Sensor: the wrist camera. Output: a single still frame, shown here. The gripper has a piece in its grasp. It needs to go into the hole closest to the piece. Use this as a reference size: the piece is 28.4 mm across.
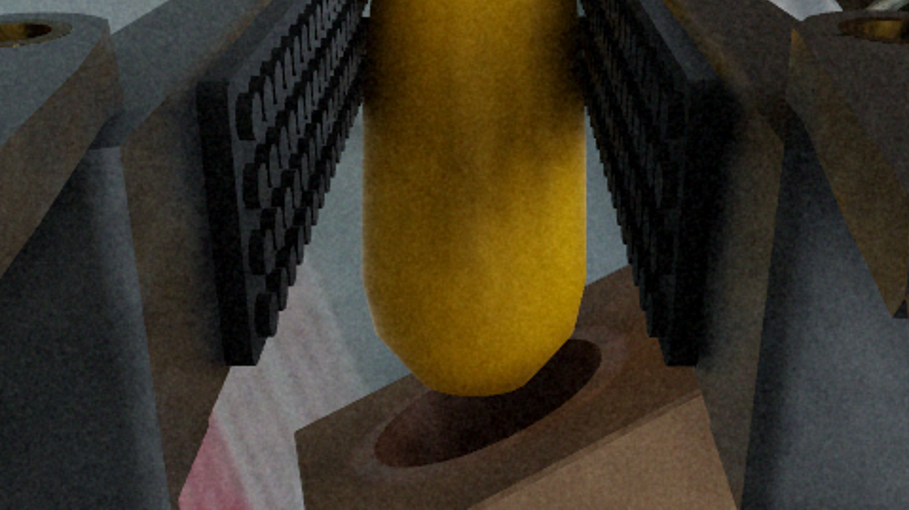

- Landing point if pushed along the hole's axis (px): [489, 408]
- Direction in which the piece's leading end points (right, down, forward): [0.02, 0.98, 0.21]
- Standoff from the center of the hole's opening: 0.005 m
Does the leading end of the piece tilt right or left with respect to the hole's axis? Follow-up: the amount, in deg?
23° left
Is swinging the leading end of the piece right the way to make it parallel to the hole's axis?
Yes
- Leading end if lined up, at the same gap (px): [472, 368]
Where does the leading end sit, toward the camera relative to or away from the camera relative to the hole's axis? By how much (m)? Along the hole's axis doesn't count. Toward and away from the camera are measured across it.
0.004 m toward
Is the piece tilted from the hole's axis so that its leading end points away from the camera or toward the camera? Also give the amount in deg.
5° away
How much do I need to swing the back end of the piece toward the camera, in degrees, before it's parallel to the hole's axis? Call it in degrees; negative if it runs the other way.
-5
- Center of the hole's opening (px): [486, 399]
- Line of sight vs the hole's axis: 72°
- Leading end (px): [474, 377]
